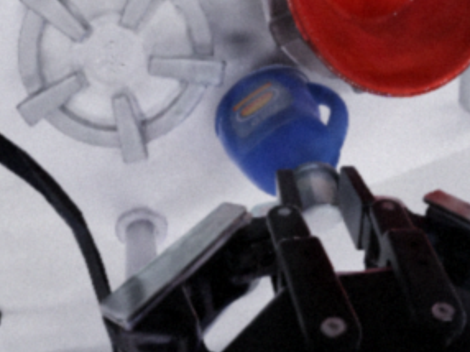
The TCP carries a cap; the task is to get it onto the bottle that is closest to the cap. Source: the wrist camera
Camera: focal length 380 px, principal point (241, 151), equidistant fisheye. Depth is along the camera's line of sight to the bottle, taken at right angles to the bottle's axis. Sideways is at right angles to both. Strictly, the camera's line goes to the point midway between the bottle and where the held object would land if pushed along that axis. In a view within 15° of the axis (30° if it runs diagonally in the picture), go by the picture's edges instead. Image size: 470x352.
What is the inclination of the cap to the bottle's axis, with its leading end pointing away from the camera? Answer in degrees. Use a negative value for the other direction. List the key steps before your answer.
Leading end at (312, 182)
20 mm back along its center line: (318, 213)
If it were straight, that would be at (329, 206)
The difference has a component of 0.5 px away from the camera
At about 1.65 px/mm, that's 0.5 / 1.65 = 0.3 mm
Its rear end leans asin(0.3 / 20) = 1° that way, so its leading end points toward the camera
Final answer: -1
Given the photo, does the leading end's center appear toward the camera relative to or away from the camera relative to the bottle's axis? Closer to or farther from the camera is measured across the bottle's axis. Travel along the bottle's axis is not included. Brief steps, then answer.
Leading end at (312, 182), bottle at (305, 173)
Gap along the axis ≈ 11.4 mm
Pushed straight on, it lands at (304, 170)
Its miss has a component of 3.6 px toward the camera
Scale that way ≈ 1.58 px/mm
Offset = 3.6 / 1.58 = 2.3 mm
Final answer: Toward
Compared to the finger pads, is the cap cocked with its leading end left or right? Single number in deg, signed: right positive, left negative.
1
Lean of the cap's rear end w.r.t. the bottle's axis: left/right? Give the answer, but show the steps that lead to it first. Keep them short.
Leading end at (312, 182)
20 mm back along its center line: (318, 213)
If it were straight, that would be at (329, 206)
The difference has a component of 12.5 px left
At about 2.31 px/mm, that's 12.5 / 2.31 = 5.4 mm
Its rear end leans asin(5.4 / 20) = 16° that way, so its leading end points right
Final answer: Left
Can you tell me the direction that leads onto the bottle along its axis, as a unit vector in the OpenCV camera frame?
[-0.21, -0.46, 0.86]
